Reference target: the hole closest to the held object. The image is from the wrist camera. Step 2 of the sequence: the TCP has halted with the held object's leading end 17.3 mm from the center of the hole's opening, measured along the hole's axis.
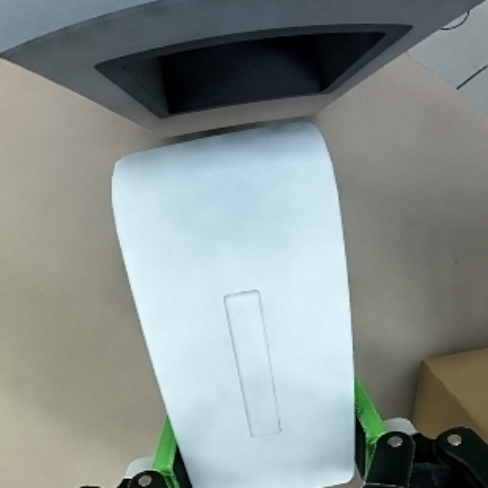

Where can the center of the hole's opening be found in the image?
(250,78)
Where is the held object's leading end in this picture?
(215,139)
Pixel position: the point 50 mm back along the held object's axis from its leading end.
(242,278)
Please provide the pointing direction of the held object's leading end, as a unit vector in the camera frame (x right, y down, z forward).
[-0.19, -0.94, -0.29]
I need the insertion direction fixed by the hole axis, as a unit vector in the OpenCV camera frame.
[-0.17, -0.95, -0.27]
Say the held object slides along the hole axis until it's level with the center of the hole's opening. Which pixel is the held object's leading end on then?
(207,91)
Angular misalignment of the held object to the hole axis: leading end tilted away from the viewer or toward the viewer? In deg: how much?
toward, 1°
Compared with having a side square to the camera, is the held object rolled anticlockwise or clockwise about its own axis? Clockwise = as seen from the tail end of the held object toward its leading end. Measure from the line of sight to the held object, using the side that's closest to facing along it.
anticlockwise
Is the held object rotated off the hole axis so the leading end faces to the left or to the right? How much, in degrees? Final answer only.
left, 1°
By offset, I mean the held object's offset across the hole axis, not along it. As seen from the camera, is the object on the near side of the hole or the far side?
far
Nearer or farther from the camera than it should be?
farther
